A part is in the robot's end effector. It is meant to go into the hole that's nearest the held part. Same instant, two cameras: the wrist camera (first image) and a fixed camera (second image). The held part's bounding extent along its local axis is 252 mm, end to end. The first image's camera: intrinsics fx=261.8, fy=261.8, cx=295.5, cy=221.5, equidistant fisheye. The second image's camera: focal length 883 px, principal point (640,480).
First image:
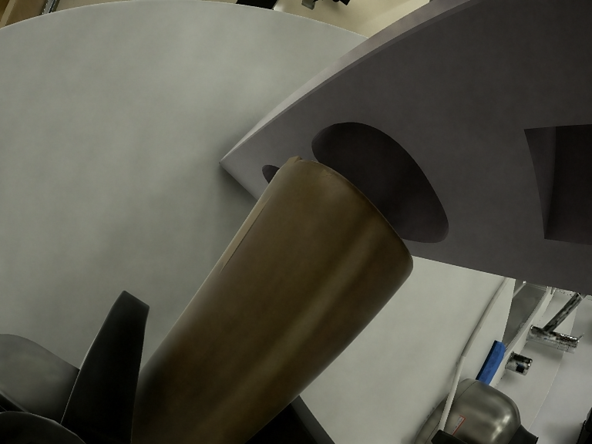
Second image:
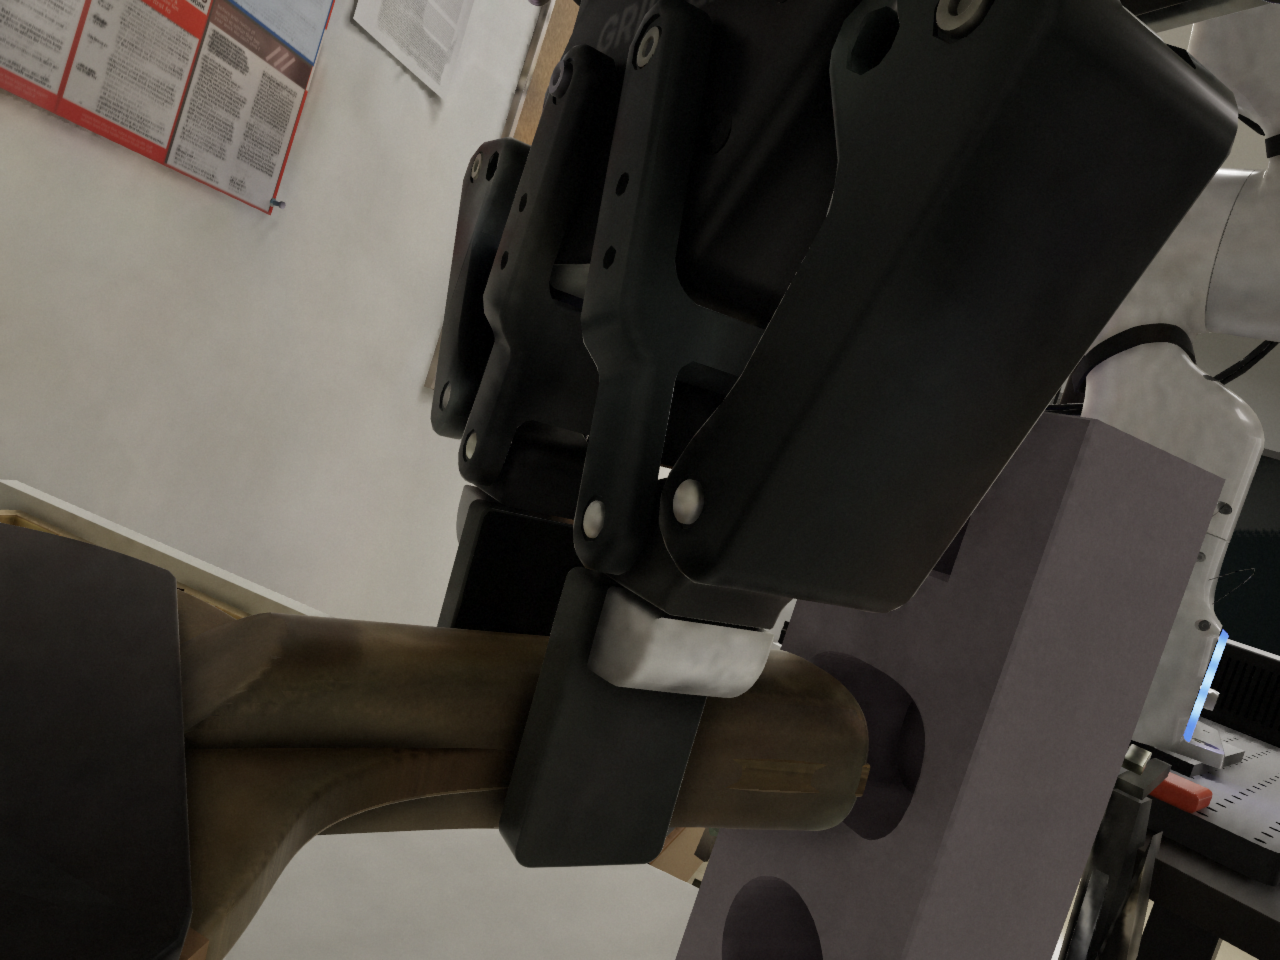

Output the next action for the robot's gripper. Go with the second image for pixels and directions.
Swing the part's back end 5.2 degrees up in the image, pivoting on its leading end. Move the part 1.9 mm toward the camera. Then slide it straight in.
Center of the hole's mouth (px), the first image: (379,191)
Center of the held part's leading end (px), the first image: (352,214)
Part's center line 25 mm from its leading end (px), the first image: (273,312)
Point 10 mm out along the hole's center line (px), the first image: (354,227)
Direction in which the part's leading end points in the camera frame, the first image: [0.63, -0.77, 0.14]
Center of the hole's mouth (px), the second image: (845,739)
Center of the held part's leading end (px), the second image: (804,735)
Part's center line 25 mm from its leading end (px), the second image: (687,732)
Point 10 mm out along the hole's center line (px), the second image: (803,733)
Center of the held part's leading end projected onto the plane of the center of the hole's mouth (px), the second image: (838,740)
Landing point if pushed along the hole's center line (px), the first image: (372,185)
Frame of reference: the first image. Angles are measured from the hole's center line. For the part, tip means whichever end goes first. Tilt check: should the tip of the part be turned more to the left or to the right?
left
